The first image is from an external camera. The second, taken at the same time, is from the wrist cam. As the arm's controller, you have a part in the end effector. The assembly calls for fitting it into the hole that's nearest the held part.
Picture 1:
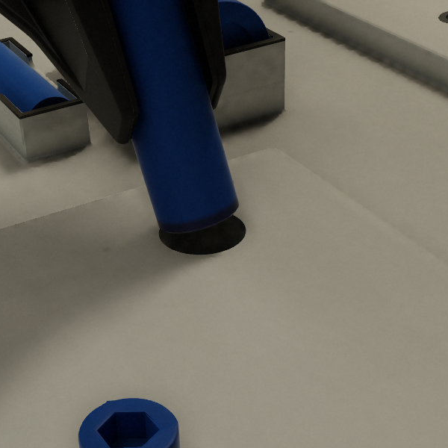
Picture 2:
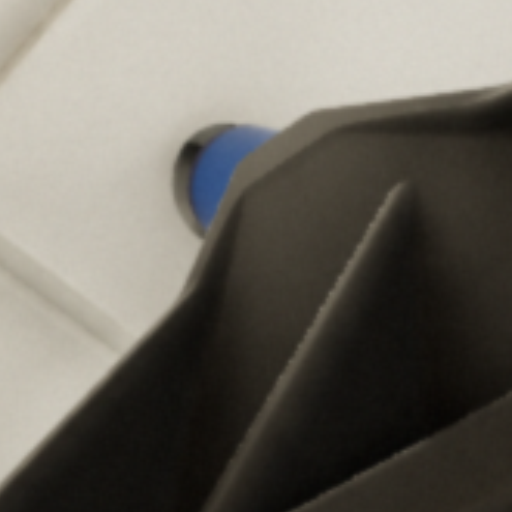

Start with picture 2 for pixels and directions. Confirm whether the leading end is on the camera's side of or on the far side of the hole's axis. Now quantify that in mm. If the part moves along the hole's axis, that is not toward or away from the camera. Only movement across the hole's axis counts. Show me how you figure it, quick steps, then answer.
Picture 2: leading end at [243, 184], hole at [230, 184]
Picture 1: leading end at [199, 216], hole at [202, 230]
Let g be the gap along the axis, d the offset away from picture 2's camera, and s the offset downward in picture 2
s ≈ 0.4 mm
In picture 2 it looks 1.7 mm out along the axis: 0.48 g + 0.87 d = 1.7
In picture 1 it looks 2.8 mm out along the axis: 0.86 g - 0.51 d + 0.08 s = 2.8
Solving: g = 3.3 mm, d = 0.1 mm
Final answer: 0.1 mm to the far side
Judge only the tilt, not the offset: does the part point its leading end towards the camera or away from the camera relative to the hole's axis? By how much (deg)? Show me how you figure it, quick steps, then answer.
Leading end at [243, 184]
10 mm back along its center line: [275, 194]
If it were straight, that would be at [280, 172]
The difference has a component of 9.9 px towards the camera
At about 6.84 px/mm, that's 9.9 / 6.84 = 1.4 mm
Its tail end leans asin(1.4 / 10) = 8° that way, so its leading end points away from the camera
Final answer: 8° away
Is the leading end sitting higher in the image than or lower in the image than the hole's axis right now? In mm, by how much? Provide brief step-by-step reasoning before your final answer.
Leading end at [243, 184], hole at [230, 184]
Gap along the axis ≈ 3.2 mm
Pushed straight in, it lands at [231, 187]
Its miss has a component of 3.2 px down in the image
Scale that way ≈ 7.41 px/mm
Offset = 3.2 / 7.41 = 0.4 mm
Final answer: 0.4 mm lower
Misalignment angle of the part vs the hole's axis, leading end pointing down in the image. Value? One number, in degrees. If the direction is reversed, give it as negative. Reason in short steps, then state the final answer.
Leading end at [243, 184]
10 mm back along its center line: [275, 194]
If it were straight, that would be at [280, 172]
The difference has a component of 20.0 px down in the image
At about 8.04 px/mm, that's 20.0 / 8.04 = 2.5 mm
Its tail end leans asin(2.5 / 10) = 14° that way, so its leading end points up in the image
Final answer: -14
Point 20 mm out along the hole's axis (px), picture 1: [198, 137]
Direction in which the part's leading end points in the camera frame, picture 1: [0.28, 0.88, 0.38]
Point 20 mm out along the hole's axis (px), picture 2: [307, 160]
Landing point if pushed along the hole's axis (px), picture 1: [199, 231]
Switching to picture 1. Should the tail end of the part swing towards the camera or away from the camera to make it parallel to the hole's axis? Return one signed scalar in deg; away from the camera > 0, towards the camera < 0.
-11
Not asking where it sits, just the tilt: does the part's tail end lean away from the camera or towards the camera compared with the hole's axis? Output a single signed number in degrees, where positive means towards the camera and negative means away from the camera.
-11
